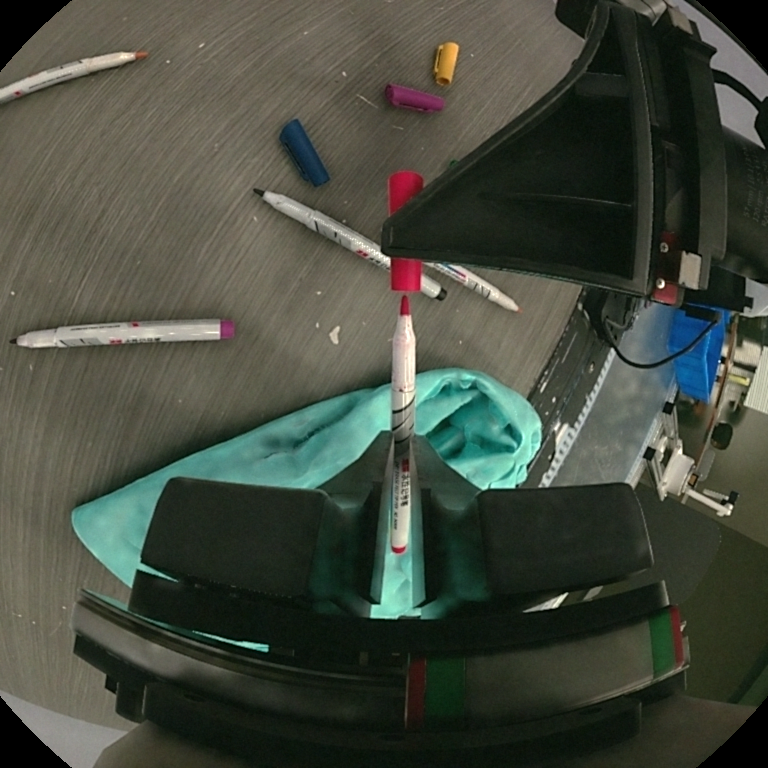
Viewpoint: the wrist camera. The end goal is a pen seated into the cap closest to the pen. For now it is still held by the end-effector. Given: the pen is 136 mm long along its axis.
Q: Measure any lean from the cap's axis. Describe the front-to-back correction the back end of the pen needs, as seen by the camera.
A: Leaning toward the camera
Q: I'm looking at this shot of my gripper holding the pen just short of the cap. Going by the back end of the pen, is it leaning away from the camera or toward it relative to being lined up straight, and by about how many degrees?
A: Away from the camera, 5°
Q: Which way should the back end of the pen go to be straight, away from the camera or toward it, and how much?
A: Toward the camera, 5 degrees.
